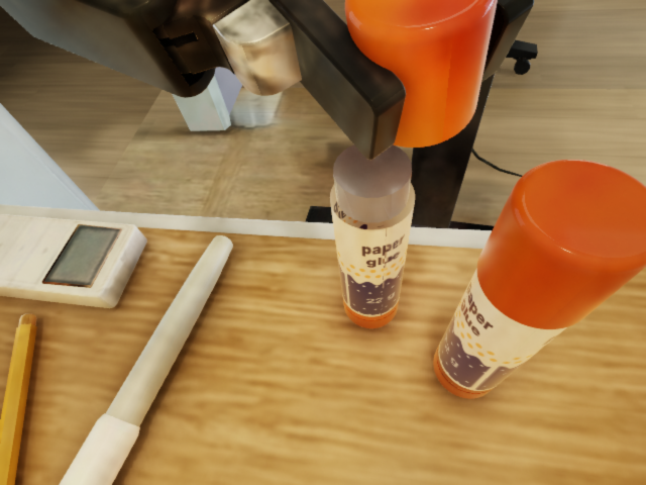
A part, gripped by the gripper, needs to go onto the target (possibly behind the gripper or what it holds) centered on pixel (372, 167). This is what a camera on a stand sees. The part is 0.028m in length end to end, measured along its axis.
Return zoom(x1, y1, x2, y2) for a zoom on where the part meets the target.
zoom(270, 0, 580, 310)
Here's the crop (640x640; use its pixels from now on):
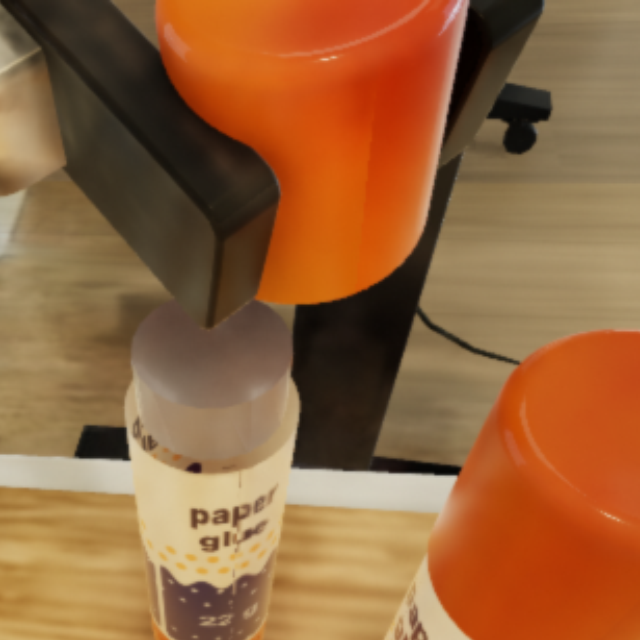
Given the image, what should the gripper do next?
Tilt the part's top 6° right and 10° farther from the camera, pivoting on its bottom. Move the part 10 mm left and 4 mm closer to the camera. Then push it straight on.
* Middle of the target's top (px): [211, 345]
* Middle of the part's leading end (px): [303, 212]
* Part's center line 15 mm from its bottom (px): [304, 99]
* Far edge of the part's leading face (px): [305, 128]
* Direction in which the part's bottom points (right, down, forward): [0.22, 0.41, 0.89]
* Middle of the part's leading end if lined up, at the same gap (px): [212, 237]
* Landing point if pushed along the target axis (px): [289, 324]
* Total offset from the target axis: 11 mm
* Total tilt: 11°
